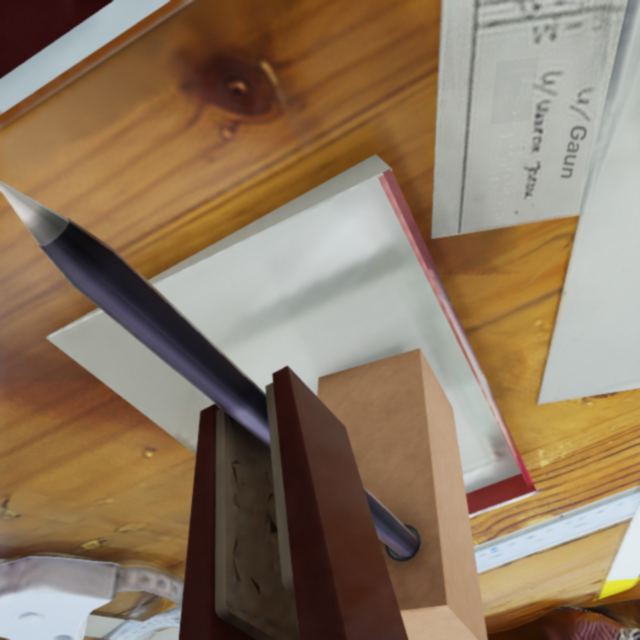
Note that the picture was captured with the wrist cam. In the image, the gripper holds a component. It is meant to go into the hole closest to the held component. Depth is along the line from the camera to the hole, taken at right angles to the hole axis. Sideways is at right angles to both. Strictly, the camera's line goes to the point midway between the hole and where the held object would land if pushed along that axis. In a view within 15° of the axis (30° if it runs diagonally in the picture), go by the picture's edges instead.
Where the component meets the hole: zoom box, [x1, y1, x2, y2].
[340, 510, 450, 620]
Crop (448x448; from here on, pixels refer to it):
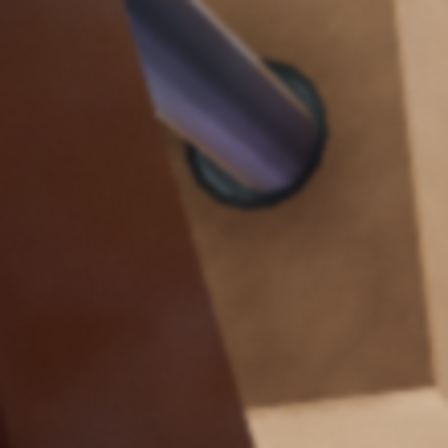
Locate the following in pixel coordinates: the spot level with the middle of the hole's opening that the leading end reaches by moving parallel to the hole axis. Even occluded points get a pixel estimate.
(280, 151)
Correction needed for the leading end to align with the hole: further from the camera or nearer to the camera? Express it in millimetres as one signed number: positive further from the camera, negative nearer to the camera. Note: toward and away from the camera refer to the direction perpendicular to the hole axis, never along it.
2.2
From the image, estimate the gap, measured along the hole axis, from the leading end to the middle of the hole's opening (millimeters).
0.6 mm
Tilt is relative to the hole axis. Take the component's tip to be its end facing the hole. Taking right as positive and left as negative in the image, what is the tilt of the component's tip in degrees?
4°
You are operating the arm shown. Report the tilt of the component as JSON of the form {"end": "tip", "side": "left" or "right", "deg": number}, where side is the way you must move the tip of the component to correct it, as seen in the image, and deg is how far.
{"end": "tip", "side": "left", "deg": 4}
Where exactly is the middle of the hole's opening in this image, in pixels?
(255, 133)
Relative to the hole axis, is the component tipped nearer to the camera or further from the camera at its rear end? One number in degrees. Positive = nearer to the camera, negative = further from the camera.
0
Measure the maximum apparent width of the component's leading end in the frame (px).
102 px
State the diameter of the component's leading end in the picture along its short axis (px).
88 px
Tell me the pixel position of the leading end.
(276, 147)
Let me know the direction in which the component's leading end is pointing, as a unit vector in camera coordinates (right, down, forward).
[0.50, 0.61, 0.62]
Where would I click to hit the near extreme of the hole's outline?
(296, 180)
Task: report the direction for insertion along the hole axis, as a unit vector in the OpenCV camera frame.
[0.45, 0.65, 0.61]
